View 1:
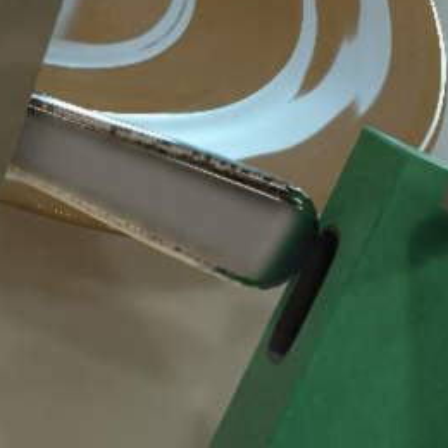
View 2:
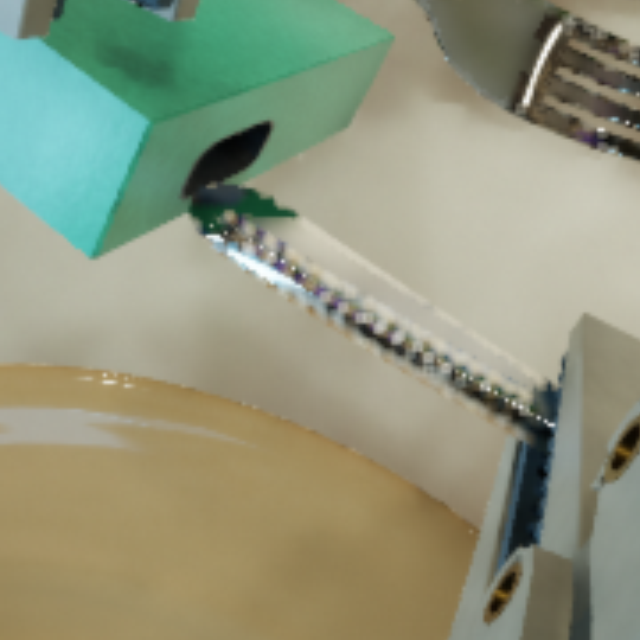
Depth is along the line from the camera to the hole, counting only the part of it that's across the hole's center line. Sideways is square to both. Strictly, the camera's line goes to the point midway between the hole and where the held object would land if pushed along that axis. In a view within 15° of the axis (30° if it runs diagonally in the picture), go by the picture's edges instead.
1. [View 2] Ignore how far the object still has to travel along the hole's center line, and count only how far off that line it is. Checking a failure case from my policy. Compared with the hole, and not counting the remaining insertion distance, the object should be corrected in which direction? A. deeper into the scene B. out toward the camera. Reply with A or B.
A

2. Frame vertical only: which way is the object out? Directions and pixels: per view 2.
Toward the bottom

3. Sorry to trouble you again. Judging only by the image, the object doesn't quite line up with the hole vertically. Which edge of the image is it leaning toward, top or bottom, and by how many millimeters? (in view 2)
Bottom, 6.4 mm

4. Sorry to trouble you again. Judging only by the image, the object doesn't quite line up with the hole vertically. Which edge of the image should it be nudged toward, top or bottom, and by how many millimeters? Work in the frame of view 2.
Top, 6.4 mm
